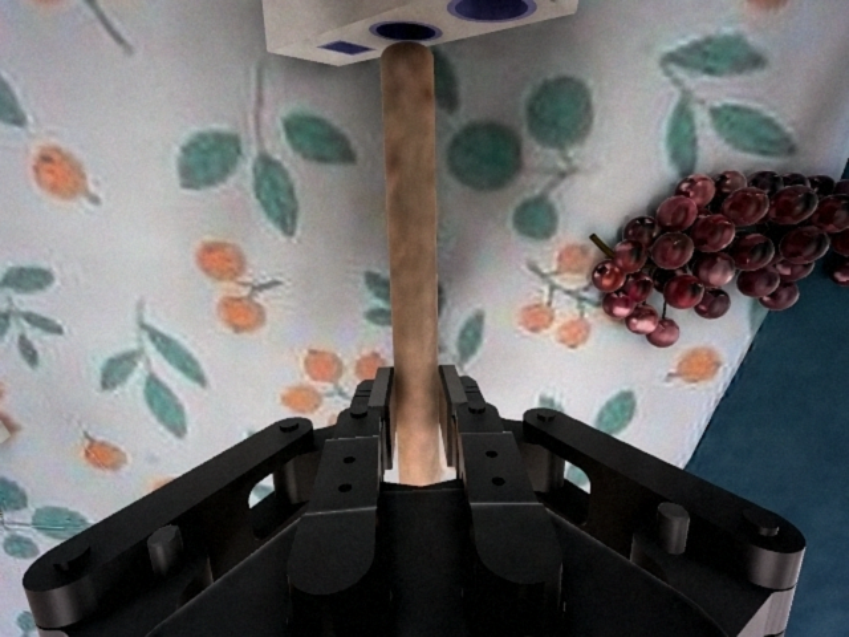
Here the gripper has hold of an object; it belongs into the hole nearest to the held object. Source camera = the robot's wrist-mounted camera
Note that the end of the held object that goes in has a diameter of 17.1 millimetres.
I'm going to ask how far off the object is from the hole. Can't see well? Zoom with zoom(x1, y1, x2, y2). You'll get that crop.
zoom(260, 0, 560, 300)
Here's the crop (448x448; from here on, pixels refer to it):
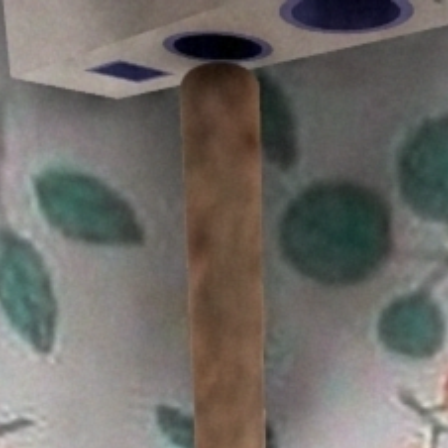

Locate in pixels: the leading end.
(218, 67)

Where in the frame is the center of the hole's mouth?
(218, 48)

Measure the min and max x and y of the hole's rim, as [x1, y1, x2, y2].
[173, 34, 262, 60]

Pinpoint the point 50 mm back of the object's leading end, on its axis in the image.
(226, 311)

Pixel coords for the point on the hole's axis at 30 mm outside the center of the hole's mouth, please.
(215, 210)

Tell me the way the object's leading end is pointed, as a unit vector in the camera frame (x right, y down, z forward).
[-0.02, -0.97, -0.25]

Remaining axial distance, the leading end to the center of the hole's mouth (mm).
2 mm

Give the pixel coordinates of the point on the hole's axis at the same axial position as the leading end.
(217, 60)

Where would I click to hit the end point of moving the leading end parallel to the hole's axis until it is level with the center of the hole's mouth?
(219, 55)

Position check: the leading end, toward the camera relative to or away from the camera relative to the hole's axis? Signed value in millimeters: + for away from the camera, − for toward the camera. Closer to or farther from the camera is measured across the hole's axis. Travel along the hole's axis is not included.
6

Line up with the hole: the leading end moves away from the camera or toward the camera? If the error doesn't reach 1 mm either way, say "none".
toward

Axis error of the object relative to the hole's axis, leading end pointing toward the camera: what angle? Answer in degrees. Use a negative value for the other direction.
-8

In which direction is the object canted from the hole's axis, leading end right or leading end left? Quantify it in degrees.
left, 3 deg

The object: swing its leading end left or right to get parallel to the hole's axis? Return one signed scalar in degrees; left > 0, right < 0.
-3
